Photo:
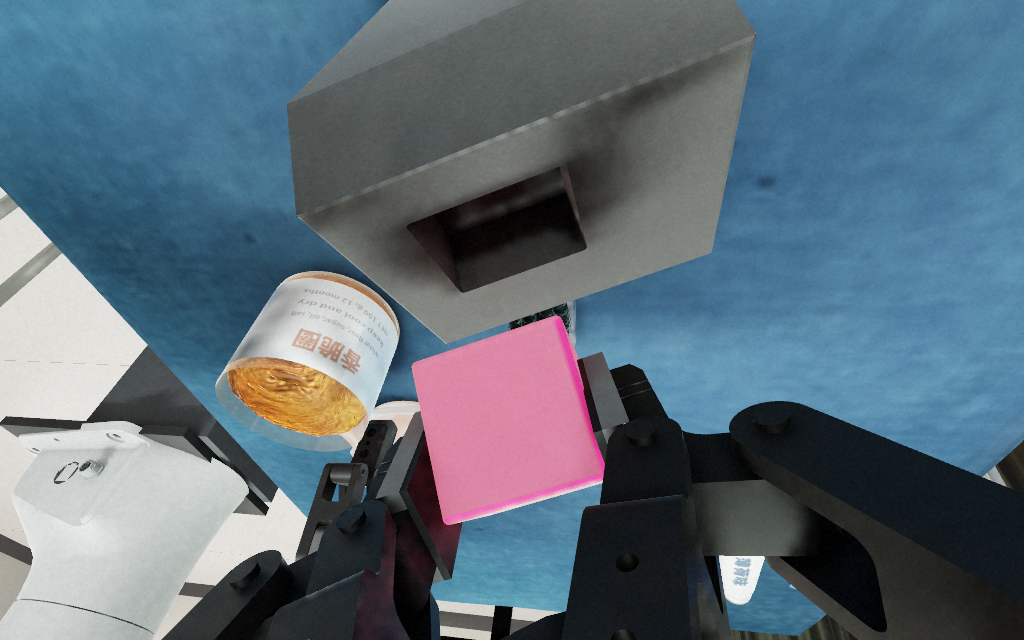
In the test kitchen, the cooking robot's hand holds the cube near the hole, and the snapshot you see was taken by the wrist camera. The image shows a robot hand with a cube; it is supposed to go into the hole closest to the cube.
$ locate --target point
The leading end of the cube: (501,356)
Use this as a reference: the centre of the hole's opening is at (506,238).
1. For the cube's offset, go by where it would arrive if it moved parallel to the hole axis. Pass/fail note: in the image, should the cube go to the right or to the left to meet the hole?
To the right
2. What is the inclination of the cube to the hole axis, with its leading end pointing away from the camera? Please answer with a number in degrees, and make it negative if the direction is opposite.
-4
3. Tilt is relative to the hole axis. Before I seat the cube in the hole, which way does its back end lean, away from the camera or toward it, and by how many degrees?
Away from the camera, by 4 degrees.
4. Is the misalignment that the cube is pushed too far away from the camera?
Yes
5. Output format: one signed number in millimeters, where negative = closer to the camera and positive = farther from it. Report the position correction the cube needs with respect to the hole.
-7.7
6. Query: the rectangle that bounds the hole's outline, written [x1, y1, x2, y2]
[404, 163, 587, 293]
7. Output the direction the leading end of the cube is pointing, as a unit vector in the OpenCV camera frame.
[-0.26, -0.90, 0.34]
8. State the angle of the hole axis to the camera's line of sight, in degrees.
57°
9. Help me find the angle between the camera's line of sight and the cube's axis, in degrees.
73°
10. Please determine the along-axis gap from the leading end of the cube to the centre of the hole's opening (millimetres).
28.8 mm
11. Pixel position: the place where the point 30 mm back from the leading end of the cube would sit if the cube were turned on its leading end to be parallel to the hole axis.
(531,473)
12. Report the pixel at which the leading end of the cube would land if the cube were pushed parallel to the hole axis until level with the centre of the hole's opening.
(477,262)
